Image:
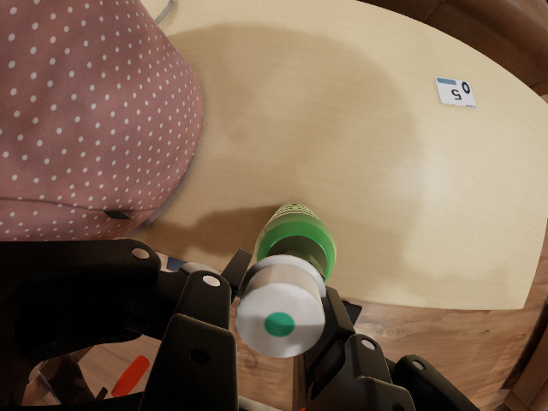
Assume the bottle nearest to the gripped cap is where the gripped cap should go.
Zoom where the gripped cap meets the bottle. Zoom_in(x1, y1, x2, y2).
zoom_in(240, 230, 390, 380)
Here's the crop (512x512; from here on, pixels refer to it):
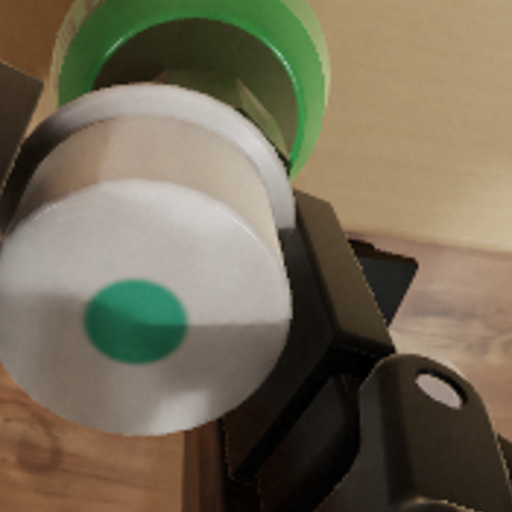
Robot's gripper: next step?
Move the gripped cap 6 mm right and 4 mm away from the camera. Then guide it straight on.
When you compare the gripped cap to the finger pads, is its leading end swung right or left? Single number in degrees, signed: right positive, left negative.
+2
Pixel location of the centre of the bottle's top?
(195, 193)
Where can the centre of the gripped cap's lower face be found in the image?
(146, 222)
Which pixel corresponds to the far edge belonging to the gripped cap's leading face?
(142, 343)
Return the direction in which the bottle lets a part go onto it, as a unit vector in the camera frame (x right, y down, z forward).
[0.08, -0.06, 1.00]
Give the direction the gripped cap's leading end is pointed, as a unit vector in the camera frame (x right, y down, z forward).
[0.08, -0.06, 0.99]
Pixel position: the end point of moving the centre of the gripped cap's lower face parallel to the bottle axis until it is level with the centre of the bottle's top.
(152, 166)
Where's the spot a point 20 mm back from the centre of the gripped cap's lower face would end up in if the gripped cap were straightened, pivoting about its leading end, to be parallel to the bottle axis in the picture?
(136, 304)
